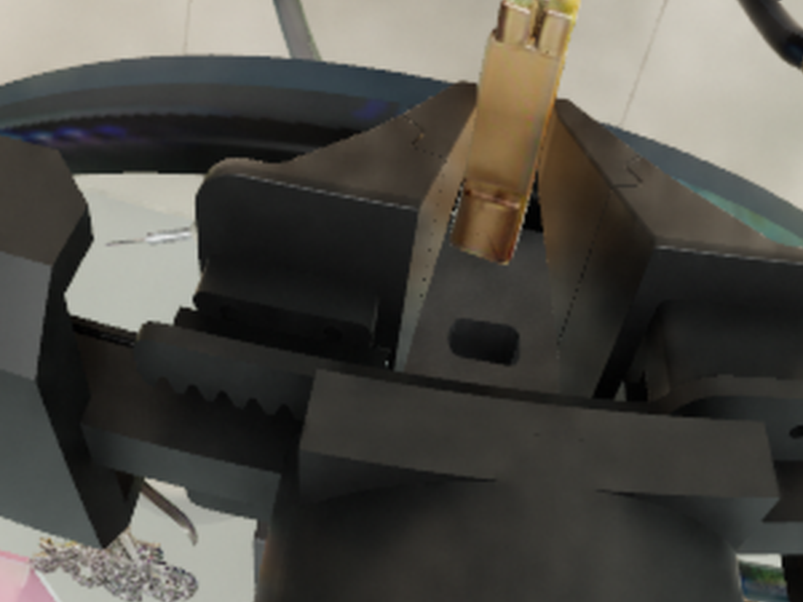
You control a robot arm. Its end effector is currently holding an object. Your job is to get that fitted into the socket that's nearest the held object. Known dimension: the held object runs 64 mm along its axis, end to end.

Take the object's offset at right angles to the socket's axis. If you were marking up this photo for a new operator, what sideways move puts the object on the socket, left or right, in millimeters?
Right, 6 mm

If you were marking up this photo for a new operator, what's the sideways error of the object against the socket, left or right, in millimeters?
Left, 6 mm

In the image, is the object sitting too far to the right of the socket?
No

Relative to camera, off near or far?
Near

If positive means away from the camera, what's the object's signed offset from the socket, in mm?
-2 mm

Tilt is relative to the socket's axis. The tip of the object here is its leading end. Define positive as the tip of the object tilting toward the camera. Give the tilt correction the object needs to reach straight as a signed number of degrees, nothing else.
5

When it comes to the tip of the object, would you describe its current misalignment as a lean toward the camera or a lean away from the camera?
Away

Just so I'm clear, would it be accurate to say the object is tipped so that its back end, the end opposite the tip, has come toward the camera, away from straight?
Yes
